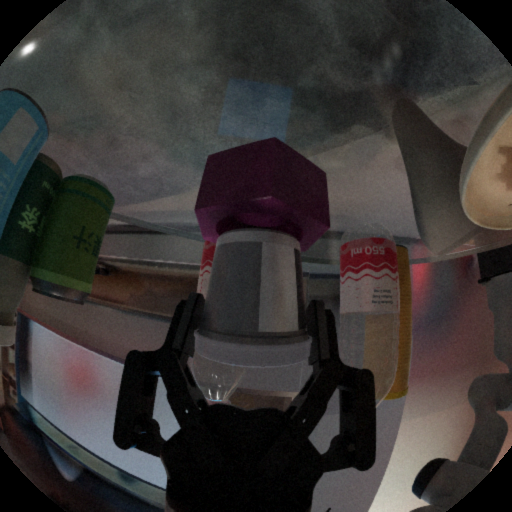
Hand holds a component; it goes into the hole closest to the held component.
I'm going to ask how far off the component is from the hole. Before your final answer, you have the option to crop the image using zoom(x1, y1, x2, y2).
zoom(110, 80, 380, 350)
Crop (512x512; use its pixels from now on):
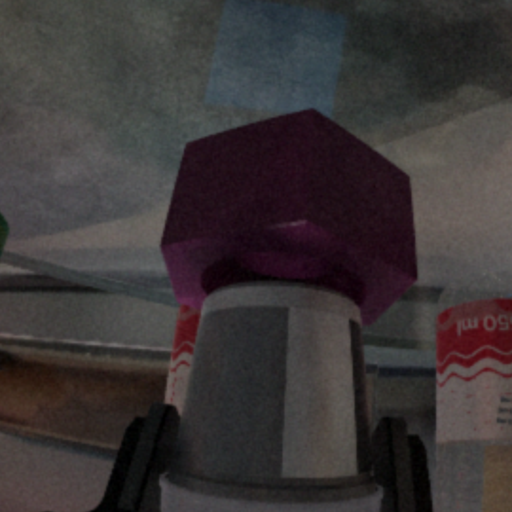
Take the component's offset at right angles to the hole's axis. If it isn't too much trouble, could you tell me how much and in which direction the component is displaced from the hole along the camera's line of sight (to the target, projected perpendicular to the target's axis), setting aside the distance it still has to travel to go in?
11.6 mm toward the camera
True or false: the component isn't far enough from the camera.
True
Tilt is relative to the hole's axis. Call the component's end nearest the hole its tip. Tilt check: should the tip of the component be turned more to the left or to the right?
right
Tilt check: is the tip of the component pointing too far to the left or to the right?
left
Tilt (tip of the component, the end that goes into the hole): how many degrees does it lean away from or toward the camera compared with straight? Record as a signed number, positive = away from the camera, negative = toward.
-5°
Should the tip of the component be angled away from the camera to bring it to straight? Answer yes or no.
yes
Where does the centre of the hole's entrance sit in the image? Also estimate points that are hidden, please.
(283, 292)
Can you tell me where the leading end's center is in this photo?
(281, 305)
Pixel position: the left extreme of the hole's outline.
(200, 285)
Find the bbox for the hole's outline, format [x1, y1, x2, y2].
[199, 252, 366, 320]
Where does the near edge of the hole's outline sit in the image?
(286, 252)
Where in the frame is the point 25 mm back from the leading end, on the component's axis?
(277, 380)
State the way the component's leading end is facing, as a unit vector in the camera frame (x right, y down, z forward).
[0.06, -0.98, 0.21]
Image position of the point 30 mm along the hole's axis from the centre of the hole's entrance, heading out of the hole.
(276, 372)
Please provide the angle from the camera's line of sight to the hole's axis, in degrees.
67°
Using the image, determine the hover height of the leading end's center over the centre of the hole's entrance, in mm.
9.7 mm
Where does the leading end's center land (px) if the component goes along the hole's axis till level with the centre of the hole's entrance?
(284, 279)
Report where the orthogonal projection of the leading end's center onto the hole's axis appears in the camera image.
(280, 317)
